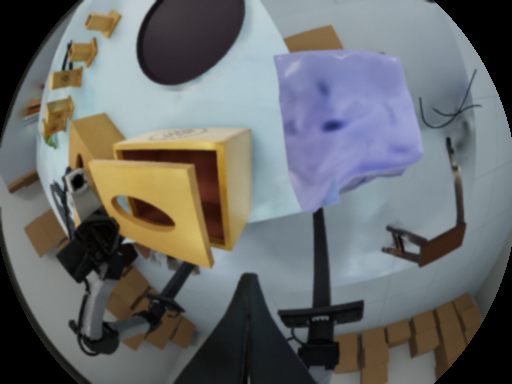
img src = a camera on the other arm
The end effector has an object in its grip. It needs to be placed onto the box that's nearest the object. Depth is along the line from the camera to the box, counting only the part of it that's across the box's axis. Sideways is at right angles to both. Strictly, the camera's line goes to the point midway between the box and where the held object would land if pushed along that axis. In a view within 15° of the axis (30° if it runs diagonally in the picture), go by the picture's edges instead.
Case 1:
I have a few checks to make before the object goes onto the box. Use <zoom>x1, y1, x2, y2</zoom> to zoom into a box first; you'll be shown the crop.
<zoom>60, 90, 280, 310</zoom>
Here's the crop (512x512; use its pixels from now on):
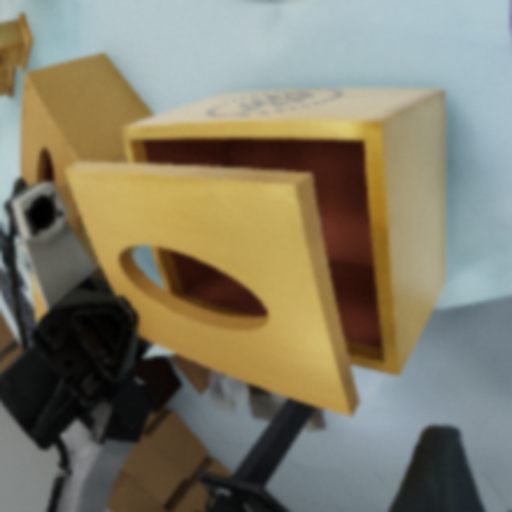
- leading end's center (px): (194, 276)
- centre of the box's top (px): (236, 245)
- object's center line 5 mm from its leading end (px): (187, 283)
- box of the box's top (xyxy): [120, 120, 400, 377]
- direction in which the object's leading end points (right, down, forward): [0.23, -0.50, 0.83]
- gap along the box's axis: 30.1 mm
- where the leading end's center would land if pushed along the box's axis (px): (236, 244)
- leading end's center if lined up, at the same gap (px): (194, 277)
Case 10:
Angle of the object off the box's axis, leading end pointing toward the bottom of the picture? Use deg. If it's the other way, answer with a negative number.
-4
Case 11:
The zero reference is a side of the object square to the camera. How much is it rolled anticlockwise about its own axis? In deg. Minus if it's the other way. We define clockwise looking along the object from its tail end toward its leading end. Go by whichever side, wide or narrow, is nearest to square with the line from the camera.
-35
